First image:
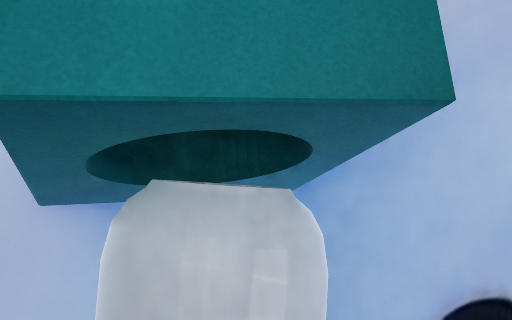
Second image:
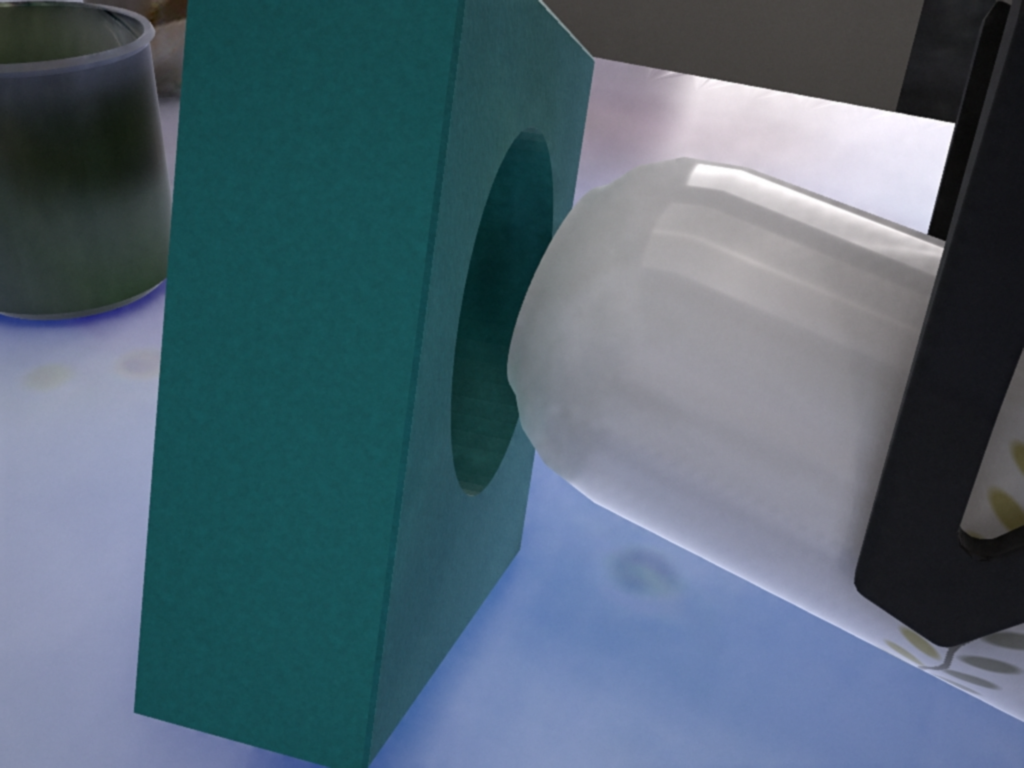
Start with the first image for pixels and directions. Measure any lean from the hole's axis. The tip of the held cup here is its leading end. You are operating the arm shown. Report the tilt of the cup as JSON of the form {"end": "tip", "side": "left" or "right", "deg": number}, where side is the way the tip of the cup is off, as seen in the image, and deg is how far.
{"end": "tip", "side": "right", "deg": 9}
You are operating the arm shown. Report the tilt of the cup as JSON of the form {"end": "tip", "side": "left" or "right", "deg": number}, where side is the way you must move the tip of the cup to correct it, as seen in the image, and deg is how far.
{"end": "tip", "side": "left", "deg": 9}
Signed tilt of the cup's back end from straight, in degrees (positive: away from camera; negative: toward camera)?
+12°
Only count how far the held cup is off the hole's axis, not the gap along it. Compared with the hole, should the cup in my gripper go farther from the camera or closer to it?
It should go farther from the camera.
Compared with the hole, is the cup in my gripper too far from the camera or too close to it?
It's too close to the camera.
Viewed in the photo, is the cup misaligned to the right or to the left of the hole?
Right
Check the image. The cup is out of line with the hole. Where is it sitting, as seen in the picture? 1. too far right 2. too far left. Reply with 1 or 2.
1
